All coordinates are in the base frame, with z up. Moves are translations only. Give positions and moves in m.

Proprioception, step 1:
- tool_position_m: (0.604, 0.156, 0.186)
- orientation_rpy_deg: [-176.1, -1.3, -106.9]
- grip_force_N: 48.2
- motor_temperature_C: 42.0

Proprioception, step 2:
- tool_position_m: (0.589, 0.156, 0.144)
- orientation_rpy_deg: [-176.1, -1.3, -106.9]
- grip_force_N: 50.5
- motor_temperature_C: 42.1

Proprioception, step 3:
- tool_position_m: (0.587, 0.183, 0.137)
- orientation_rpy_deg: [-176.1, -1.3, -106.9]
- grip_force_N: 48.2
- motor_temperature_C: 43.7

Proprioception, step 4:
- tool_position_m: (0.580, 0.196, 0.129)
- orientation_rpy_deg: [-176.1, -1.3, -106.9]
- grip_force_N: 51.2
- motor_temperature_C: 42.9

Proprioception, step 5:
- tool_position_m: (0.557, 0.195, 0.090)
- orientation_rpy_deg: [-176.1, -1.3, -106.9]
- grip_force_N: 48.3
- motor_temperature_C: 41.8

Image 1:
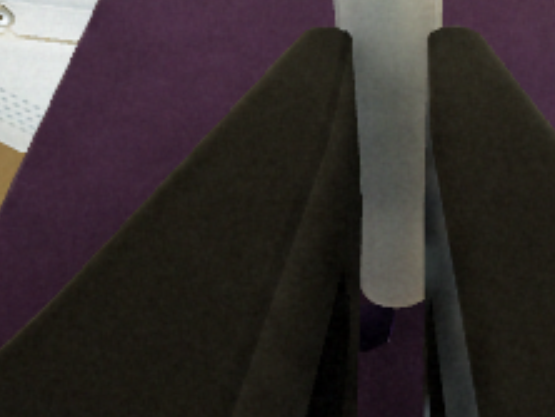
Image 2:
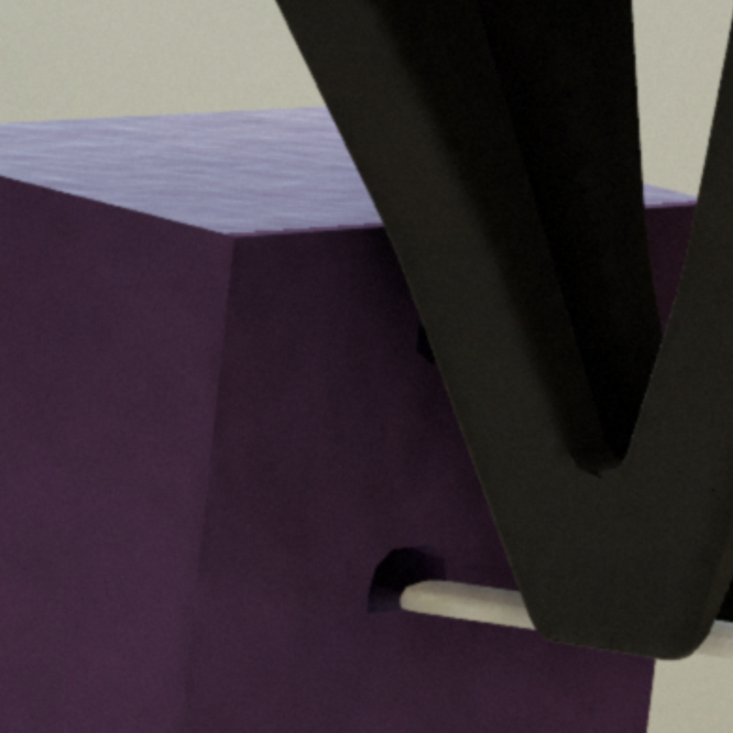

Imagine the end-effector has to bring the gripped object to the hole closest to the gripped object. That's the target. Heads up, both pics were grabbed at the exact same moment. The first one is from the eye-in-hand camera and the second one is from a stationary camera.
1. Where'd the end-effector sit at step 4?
(0.580, 0.196, 0.129)
